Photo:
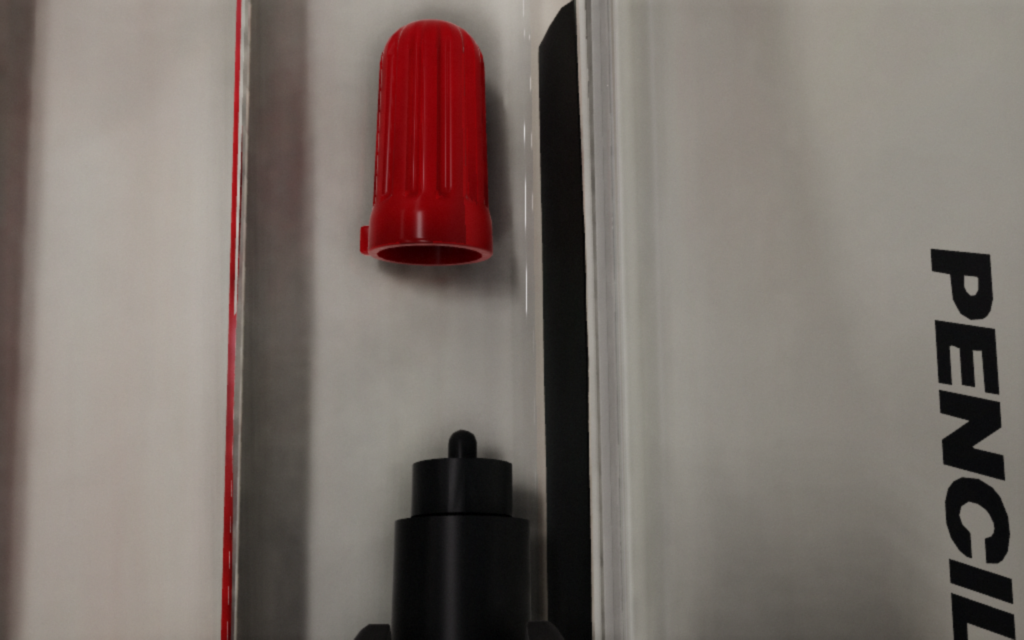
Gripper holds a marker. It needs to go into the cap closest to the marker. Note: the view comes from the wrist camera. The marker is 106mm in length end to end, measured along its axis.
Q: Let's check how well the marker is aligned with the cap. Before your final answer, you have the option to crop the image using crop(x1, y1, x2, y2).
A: crop(260, 70, 830, 640)
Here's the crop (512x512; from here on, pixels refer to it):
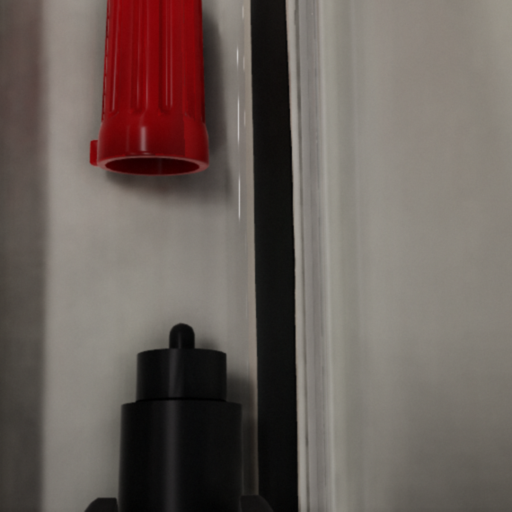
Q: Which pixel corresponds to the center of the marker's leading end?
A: (182, 323)
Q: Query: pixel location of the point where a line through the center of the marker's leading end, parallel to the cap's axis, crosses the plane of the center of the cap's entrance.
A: (182, 164)
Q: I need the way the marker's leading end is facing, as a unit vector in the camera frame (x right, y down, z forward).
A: [-0.01, -0.95, 0.31]
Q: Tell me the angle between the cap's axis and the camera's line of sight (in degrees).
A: 79.6 deg
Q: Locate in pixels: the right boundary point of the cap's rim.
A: (199, 167)
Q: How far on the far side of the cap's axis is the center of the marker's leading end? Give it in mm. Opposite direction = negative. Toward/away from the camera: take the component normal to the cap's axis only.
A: -2.3
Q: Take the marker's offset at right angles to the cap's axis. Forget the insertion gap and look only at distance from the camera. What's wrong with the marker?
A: Too close to the camera.
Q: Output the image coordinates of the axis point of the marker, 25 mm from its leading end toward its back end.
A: (180, 494)
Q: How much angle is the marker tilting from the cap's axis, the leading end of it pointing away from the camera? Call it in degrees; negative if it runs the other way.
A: 11.8
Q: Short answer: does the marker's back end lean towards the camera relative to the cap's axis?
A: yes
